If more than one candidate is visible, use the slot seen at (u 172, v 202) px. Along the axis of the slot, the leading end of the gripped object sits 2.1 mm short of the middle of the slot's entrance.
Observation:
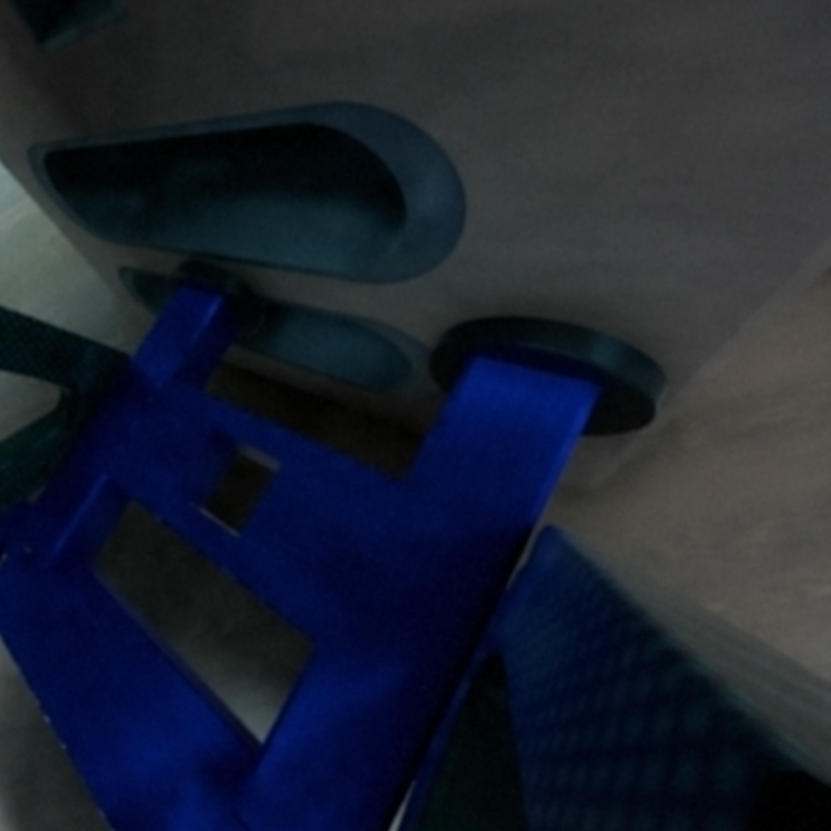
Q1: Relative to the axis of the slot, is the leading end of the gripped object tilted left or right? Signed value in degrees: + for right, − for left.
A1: -1

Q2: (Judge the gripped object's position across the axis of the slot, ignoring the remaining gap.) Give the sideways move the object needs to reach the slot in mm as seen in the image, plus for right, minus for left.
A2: -36 mm

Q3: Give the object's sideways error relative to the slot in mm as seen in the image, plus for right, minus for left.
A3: +36 mm

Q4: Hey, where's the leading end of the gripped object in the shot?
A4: (338, 320)

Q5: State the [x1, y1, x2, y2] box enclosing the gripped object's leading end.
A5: [176, 259, 665, 410]

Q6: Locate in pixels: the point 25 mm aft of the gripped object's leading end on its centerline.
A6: (265, 441)

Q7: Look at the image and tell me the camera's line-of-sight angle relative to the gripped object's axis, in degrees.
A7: 62

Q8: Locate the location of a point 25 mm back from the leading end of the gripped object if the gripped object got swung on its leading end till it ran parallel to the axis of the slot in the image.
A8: (263, 440)

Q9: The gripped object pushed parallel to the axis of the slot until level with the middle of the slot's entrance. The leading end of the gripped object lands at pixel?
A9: (344, 311)
